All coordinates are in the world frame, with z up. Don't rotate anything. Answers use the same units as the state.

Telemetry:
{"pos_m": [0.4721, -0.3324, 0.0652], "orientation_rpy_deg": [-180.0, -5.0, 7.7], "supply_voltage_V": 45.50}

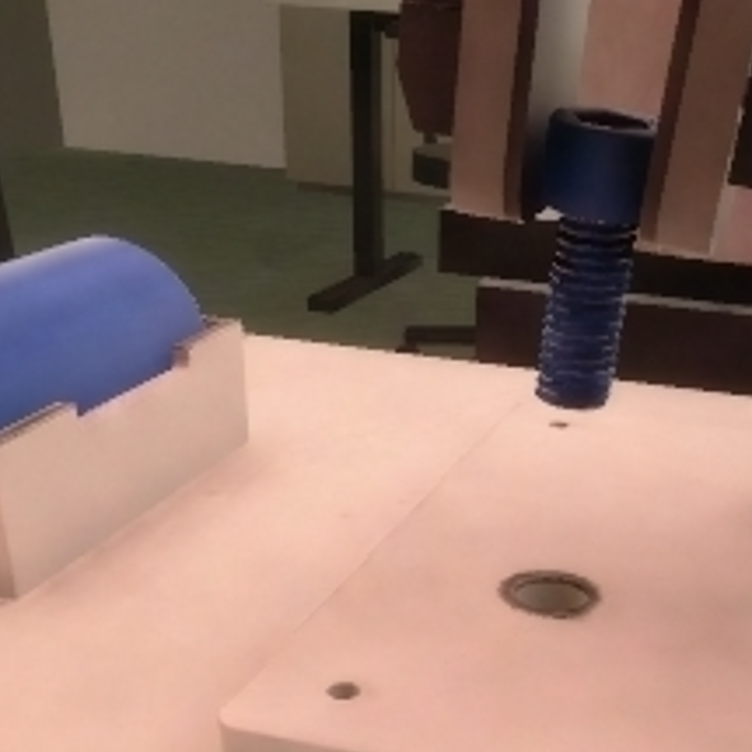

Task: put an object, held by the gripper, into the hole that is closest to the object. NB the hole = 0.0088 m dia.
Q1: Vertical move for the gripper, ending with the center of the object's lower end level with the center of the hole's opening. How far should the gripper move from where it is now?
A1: [0.0000, 0.0000, -0.0238]

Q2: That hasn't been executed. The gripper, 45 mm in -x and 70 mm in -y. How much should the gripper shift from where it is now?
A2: [-0.0450, -0.0700, 0.0000]
